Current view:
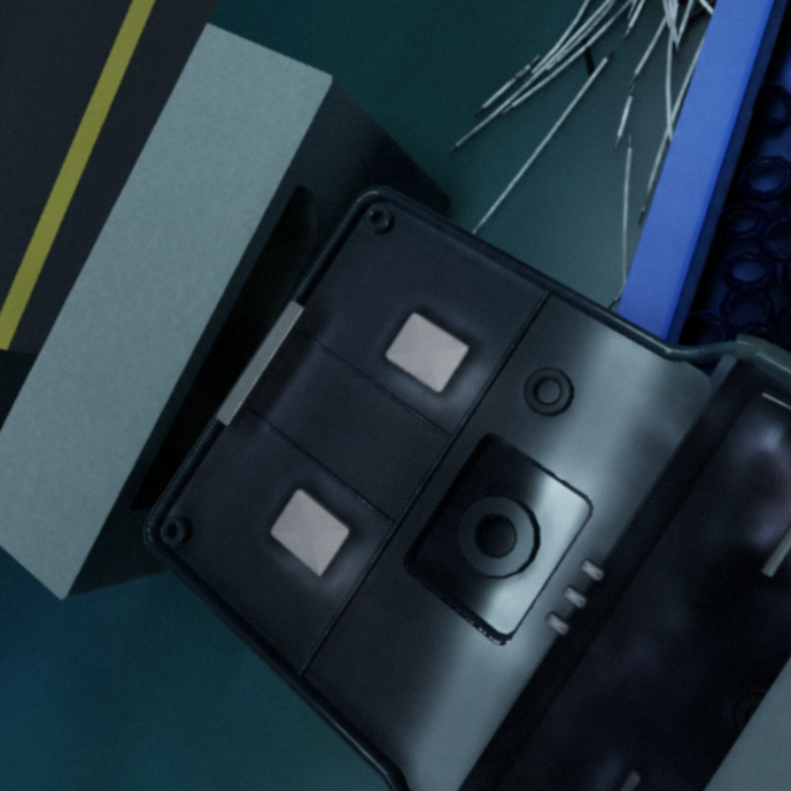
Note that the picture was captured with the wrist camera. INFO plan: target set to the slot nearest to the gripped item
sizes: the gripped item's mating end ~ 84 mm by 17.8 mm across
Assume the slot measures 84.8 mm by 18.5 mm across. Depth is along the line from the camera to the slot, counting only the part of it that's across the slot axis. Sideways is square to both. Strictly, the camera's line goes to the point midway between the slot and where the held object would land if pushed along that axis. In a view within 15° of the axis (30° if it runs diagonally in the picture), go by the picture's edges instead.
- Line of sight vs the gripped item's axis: 59°
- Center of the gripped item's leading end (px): x=272, y=362
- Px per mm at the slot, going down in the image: 4.2
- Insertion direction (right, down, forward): [-0.82, -0.45, 0.35]
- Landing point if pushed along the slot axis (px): x=197, y=316
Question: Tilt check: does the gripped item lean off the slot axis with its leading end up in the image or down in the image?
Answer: Up
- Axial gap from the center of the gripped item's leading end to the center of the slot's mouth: 21.3 mm
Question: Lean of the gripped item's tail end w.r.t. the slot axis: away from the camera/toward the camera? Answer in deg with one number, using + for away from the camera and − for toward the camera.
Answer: -2
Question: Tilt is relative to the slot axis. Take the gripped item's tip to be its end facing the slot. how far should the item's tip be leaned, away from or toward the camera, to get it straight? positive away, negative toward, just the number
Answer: -2°
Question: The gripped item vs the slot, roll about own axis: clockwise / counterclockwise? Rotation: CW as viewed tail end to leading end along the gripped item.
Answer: Clockwise
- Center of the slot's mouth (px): x=234, y=353
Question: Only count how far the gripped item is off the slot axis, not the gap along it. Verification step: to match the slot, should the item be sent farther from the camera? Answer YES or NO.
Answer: YES
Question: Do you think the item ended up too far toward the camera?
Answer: Yes
